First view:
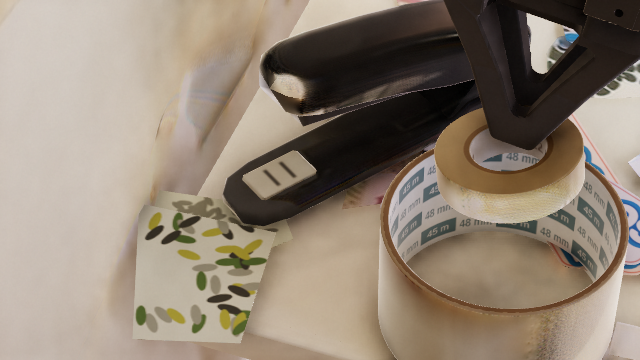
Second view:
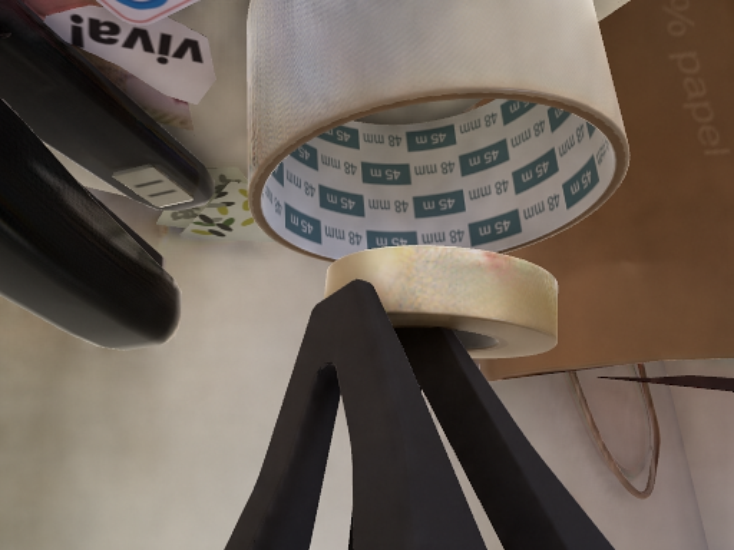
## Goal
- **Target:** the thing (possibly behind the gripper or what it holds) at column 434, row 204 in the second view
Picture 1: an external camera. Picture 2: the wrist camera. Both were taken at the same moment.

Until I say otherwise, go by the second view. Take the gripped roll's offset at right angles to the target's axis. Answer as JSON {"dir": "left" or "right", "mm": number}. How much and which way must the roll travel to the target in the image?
{"dir": "right", "mm": 0.9}

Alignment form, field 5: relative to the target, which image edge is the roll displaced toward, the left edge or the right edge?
Left edge

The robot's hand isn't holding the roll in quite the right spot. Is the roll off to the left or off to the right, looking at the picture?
It's off to the left.

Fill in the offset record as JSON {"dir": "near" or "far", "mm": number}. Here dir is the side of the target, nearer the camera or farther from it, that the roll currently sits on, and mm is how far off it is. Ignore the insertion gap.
{"dir": "near", "mm": 1.6}

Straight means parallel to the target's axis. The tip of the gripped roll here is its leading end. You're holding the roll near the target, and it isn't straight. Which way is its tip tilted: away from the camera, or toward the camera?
toward

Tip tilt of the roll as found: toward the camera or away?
As found, the tip is tilted 3° toward the camera.

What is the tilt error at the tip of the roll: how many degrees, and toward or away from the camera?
3° toward the camera

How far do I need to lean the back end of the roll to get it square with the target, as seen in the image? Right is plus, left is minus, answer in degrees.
10°
